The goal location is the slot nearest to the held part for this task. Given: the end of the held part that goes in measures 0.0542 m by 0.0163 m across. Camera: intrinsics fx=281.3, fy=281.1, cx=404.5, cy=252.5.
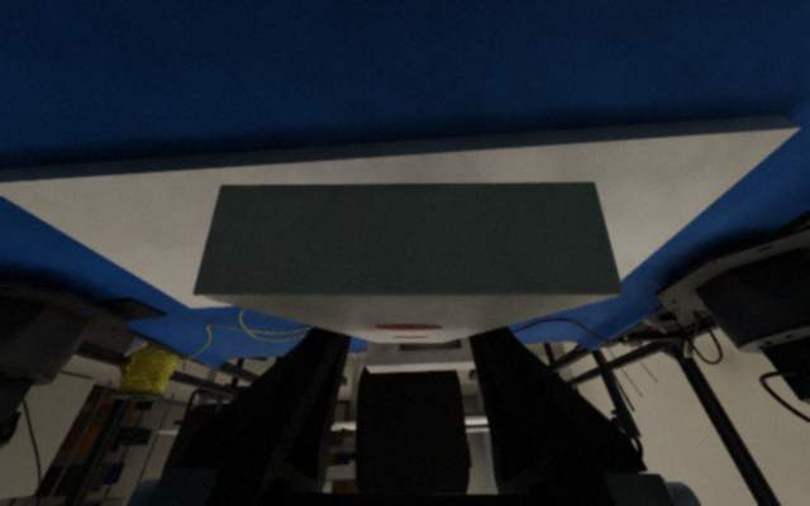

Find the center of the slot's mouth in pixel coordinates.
[429, 338]
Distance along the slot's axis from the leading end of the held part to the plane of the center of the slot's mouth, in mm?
Unclear from this far: probably 3 to 32 mm. A closer look would settle it.
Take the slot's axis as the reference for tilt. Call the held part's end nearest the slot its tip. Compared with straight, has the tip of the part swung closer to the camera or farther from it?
farther
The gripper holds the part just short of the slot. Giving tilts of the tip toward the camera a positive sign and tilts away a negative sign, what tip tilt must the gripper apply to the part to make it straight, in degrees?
+15°
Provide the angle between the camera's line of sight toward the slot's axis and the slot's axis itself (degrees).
18°
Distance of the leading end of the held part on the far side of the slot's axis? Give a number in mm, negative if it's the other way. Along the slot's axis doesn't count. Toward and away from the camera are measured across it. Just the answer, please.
-4.6
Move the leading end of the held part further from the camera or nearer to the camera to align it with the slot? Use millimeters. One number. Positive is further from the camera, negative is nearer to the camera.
+4.6
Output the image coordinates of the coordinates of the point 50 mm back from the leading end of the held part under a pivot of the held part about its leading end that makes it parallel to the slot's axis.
[408, 310]
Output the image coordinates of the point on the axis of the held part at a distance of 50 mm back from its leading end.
[410, 328]
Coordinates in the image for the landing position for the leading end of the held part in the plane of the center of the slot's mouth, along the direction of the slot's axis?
[410, 342]
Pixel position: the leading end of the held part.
[410, 333]
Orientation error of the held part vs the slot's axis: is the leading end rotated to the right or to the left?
Left
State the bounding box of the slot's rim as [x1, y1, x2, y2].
[398, 326, 461, 350]
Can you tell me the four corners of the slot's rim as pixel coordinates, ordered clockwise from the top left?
[398, 329], [458, 326], [461, 348], [398, 350]
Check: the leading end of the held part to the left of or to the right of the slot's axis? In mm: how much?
Left, 17.2 mm
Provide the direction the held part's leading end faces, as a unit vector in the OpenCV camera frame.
[0.02, 0.33, 0.94]
